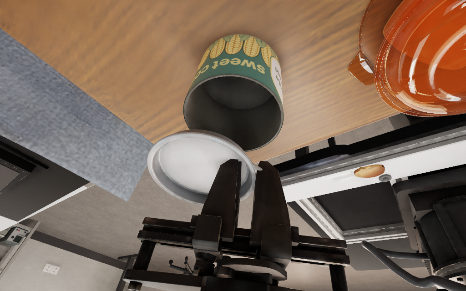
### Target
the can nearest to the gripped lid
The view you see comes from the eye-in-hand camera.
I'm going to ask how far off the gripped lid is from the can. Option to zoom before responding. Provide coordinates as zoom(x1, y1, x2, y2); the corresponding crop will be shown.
zoom(120, 40, 330, 250)
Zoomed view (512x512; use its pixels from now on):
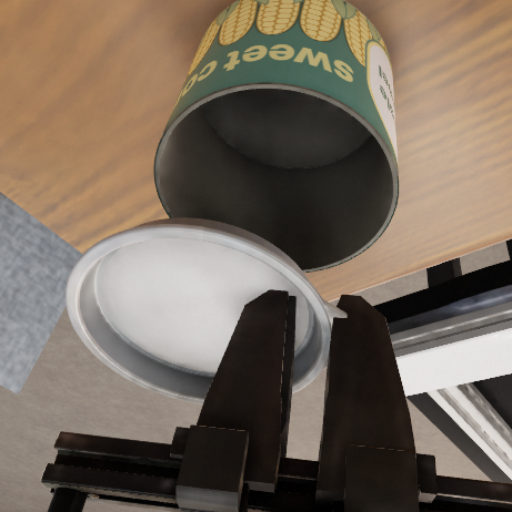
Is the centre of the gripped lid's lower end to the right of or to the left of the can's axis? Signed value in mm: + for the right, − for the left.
-11.6
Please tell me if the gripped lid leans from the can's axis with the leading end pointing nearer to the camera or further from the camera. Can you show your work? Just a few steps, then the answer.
Leading end at (205, 306)
10 mm back along its center line: (197, 336)
If it were straight, that would be at (197, 338)
The difference has a component of 1.9 px nearer to the camera
At about 2.2 px/mm, that's 1.9 / 2.2 = 0.9 mm
Its rear end leans asin(0.9 / 10) = 5° that way, so its leading end points further from the camera
Final answer: Further
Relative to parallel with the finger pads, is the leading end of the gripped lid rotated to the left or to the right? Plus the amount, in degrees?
0°
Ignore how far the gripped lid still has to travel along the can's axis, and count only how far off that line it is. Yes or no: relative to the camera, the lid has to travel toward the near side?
Yes
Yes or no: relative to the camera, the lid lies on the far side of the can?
Yes
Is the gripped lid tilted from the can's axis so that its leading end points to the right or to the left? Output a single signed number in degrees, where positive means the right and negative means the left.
2
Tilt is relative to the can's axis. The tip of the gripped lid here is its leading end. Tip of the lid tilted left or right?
Right
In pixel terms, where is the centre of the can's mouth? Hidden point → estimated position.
(274, 192)
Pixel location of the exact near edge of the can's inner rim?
(299, 91)
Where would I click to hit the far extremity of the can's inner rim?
(256, 266)
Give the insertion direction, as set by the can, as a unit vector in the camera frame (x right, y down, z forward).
[0.11, -0.74, 0.67]
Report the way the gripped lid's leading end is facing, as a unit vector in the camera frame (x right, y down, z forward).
[0.12, -0.67, 0.73]
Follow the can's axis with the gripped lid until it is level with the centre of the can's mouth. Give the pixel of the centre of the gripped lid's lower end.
(223, 234)
